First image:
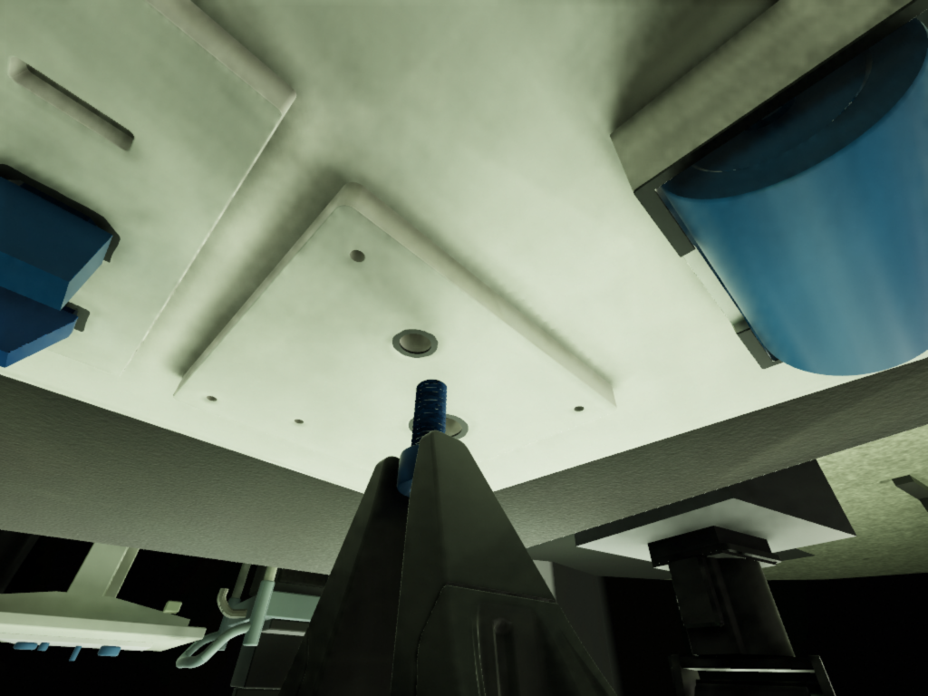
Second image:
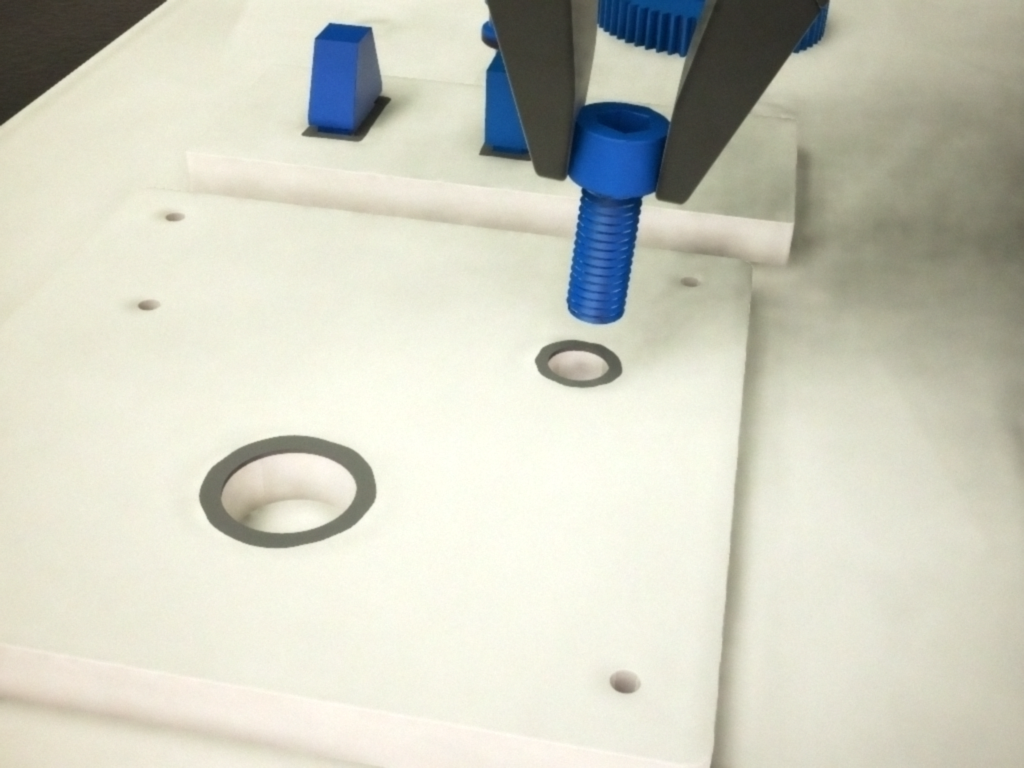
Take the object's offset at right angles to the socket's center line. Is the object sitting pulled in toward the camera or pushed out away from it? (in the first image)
Pushed out away from the camera, 1.5 mm.
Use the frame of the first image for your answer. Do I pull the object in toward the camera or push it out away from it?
Pull it in toward the camera, 1.5 mm.
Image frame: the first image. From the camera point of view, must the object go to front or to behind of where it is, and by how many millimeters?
To front, 1.5 mm
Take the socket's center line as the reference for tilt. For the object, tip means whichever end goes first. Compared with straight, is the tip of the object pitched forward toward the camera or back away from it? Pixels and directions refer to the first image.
The tip is pitched back away from the camera.
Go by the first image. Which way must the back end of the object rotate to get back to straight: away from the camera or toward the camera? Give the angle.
Away from the camera, 3°
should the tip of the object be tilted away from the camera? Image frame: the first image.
no
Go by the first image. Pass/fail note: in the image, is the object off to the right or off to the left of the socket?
Off to the right
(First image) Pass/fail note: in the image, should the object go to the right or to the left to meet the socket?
To the left
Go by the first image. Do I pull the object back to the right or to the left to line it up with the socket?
left
